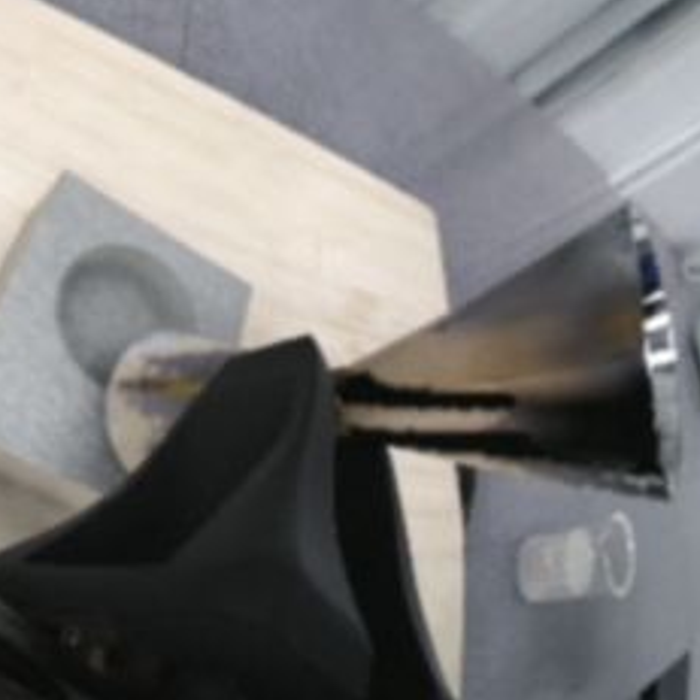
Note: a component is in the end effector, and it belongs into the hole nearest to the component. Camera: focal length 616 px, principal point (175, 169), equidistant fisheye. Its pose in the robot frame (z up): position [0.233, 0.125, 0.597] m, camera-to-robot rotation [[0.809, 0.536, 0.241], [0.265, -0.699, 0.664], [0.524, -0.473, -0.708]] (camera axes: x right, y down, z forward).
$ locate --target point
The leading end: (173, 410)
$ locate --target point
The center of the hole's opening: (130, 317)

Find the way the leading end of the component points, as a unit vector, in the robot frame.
[-0.20, 0.08, -0.98]
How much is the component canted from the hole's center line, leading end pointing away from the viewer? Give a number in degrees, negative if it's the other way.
-4
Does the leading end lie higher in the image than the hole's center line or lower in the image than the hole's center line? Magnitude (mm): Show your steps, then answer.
Leading end at (173, 410), hole at (130, 317)
Gap along the axis ≈ 6.1 mm
Pushed straight in, it lands at (161, 414)
Its miss has a component of 101.0 px toward the bottom of the picture
Scale that way ≈ 3.73 px/mm
Offset = 101.0 / 3.73 = 27.1 mm
Answer: lower, 27.1 mm
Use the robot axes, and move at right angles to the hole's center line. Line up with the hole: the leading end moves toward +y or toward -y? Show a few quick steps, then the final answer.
Move toward the bottom of the picture ≈ -27.0 mm, along [0.74, -0.67, 0.00]
Move away from the viewer ≈ 4.3 mm, along [0.67, 0.74, 0.00]
y: -27.0 × -0.67 + 4.3 × 0.74 = 21.3 mm
Answer: +y
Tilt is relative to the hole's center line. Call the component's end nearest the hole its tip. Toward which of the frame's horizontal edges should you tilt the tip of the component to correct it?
Toward the bottom edge
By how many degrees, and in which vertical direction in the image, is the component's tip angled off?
11° up
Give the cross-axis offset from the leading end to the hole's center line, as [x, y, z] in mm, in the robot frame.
[-17.3, 21.3, 0.0]
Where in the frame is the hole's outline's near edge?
(63, 343)
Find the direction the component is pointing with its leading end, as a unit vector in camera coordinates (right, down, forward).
[-0.65, 0.30, 0.70]
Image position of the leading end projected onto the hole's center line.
(141, 310)
